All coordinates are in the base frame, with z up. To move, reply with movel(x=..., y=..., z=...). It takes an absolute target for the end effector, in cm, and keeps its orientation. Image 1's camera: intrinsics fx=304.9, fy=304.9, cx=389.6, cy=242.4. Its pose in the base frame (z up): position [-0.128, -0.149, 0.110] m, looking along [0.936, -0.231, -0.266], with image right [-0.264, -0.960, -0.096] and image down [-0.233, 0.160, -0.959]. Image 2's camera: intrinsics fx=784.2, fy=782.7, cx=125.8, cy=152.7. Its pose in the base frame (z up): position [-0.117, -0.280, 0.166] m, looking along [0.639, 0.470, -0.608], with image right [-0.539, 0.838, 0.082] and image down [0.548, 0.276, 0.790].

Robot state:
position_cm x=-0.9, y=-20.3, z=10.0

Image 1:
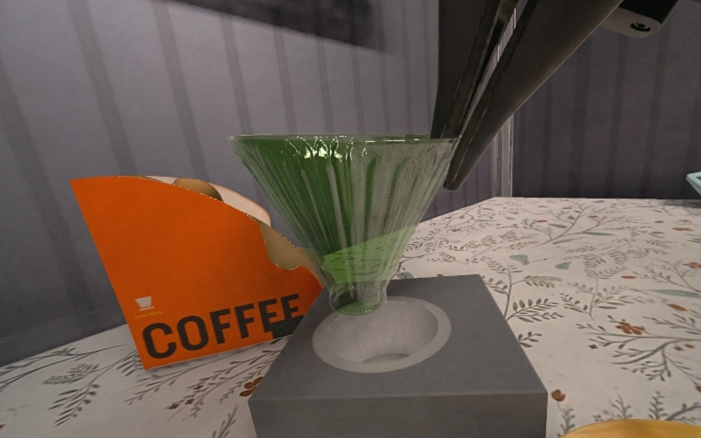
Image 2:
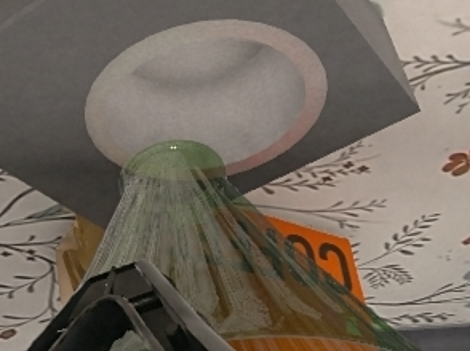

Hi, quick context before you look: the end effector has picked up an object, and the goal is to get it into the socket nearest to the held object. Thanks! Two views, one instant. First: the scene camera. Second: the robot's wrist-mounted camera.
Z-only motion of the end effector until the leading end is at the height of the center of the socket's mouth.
movel(x=-0.9, y=-20.3, z=9.7)
